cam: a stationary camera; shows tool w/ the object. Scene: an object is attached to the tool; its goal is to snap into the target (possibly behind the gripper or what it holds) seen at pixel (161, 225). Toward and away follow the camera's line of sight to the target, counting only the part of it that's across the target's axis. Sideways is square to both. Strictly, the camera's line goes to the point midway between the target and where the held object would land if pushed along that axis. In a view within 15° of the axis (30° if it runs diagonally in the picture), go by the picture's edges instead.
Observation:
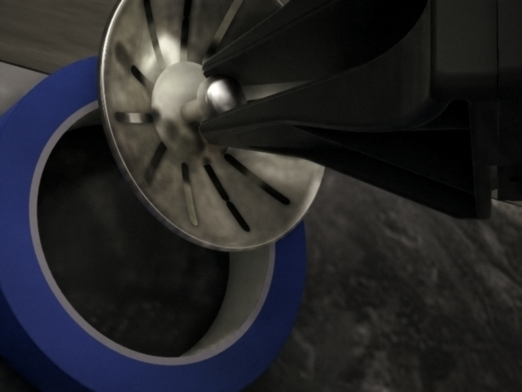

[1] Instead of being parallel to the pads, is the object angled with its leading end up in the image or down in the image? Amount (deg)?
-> 0°
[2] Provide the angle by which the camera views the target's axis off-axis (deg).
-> 33°
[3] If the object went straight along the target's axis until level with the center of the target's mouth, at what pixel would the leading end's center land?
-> (164, 129)
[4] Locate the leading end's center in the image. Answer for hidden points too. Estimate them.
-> (188, 115)
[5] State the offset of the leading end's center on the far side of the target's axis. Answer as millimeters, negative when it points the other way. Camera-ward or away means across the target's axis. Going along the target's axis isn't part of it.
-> 17.5
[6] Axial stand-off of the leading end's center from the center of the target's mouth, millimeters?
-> 13.9 mm
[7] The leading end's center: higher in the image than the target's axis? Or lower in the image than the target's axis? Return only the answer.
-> higher
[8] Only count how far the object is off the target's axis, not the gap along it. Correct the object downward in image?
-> Yes
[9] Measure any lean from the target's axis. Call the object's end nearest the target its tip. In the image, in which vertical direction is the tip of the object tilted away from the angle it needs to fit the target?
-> Up
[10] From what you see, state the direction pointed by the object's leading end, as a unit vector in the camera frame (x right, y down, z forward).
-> [-0.67, 0.16, 0.72]
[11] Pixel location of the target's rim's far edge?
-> (251, 173)
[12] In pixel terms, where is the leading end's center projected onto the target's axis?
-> (185, 213)
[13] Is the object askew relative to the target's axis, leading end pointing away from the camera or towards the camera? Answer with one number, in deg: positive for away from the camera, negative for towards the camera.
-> -4
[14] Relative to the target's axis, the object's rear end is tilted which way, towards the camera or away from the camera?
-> away
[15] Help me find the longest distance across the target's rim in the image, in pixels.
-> 265 px
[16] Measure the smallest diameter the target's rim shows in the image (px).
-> 222 px
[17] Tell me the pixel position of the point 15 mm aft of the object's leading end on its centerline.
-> (222, 103)
